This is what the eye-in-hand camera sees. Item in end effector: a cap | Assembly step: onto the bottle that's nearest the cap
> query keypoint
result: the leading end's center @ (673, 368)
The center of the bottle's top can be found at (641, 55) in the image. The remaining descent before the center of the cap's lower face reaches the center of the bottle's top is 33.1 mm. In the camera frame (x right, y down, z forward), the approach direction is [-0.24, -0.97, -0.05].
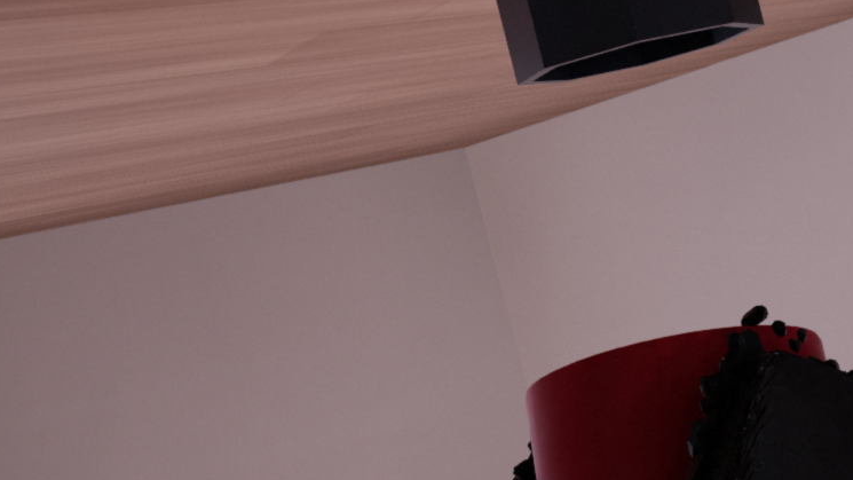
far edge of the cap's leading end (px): (680, 394)
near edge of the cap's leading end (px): (665, 334)
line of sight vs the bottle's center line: 84°
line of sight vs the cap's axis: 78°
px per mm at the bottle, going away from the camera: 1.0
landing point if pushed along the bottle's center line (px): (598, 65)
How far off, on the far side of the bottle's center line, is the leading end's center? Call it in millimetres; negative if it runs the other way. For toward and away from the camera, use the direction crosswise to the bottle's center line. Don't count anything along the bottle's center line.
0.0
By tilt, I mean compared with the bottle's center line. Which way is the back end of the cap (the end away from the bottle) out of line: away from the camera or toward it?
Toward it
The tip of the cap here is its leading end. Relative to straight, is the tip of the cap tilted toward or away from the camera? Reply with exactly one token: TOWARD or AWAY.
AWAY
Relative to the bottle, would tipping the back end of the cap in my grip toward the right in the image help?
Yes
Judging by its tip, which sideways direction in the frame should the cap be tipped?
Left
